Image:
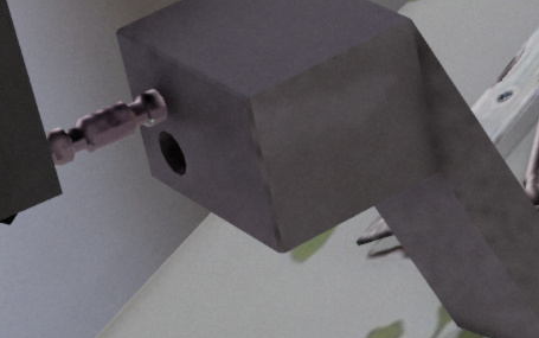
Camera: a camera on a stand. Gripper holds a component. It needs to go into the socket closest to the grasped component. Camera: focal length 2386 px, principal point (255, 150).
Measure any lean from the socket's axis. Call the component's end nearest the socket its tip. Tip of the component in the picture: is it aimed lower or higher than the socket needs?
lower

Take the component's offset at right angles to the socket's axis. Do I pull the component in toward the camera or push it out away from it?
Push it out away from the camera, 4.5 mm.

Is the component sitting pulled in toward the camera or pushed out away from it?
Pulled in toward the camera, 4.5 mm.

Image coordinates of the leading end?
(157, 104)

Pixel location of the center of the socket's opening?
(172, 153)

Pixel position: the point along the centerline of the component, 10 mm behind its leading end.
(101, 129)

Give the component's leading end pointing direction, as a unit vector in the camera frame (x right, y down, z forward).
[0.80, -0.36, 0.47]

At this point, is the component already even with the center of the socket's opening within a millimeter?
yes

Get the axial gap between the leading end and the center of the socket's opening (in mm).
0.6

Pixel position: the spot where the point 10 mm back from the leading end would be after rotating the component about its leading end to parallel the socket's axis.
(100, 132)

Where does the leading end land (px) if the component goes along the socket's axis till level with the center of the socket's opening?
(161, 103)
